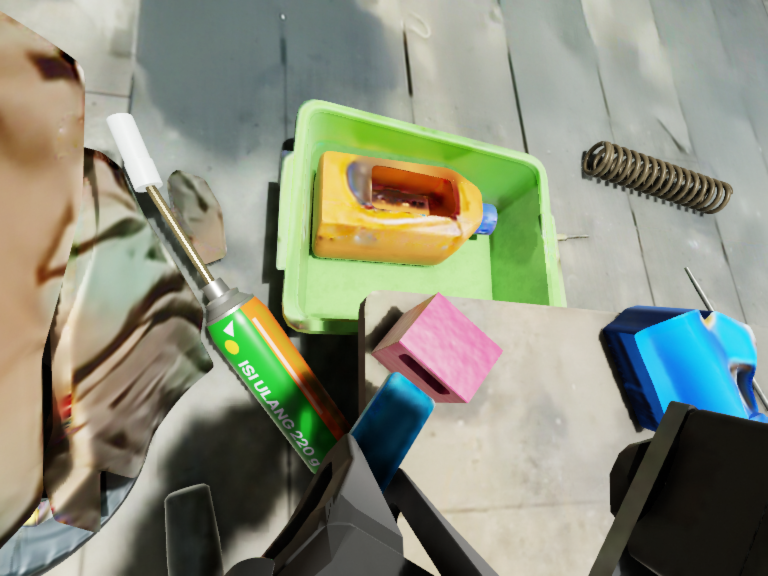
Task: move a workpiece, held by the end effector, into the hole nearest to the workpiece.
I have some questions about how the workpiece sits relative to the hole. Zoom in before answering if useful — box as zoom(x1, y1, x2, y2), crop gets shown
zoom(320, 320, 490, 490)
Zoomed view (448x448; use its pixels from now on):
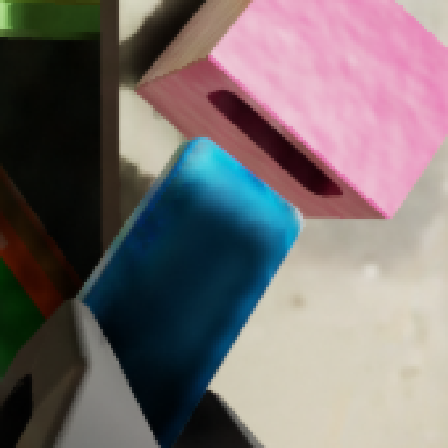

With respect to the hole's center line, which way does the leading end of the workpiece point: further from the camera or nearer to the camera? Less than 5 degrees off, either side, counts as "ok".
ok

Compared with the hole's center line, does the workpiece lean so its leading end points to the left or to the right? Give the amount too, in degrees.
4 degrees left

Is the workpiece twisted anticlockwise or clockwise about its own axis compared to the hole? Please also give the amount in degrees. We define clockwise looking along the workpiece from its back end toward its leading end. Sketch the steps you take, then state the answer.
Across its leading end, its midline runs from [194, 132] to [300, 216]
Matched to the hole, that would run from [193, 132] to [300, 216]
So it's rolled about 1° clockwise
Final answer: 1 degree clockwise

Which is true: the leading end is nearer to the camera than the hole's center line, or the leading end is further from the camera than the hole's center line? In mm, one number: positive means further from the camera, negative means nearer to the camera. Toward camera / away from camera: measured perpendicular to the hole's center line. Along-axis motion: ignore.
-14.1

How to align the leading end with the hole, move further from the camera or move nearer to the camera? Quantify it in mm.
14.1 mm further
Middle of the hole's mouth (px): [272, 143]
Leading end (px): [247, 174]
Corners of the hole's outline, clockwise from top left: [201, 95], [228, 86], [349, 195], [314, 196]
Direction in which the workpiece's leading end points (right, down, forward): [0.56, -0.73, 0.40]
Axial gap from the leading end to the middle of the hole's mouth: 11.3 mm
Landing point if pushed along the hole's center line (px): [284, 125]
